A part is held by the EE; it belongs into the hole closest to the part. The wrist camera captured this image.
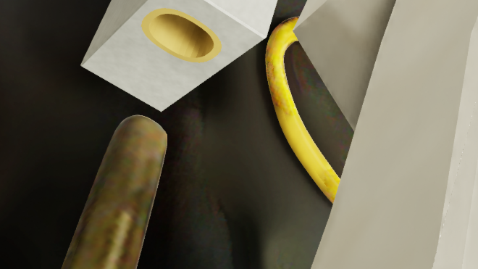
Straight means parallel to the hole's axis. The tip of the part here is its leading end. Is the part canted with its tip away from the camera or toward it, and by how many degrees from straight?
Tip away from the camera, 14°
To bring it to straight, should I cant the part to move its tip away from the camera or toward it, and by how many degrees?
Tip toward the camera, 14°
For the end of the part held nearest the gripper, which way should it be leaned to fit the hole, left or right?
left
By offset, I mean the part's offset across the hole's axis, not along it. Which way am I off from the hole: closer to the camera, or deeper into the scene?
Deeper into the scene.
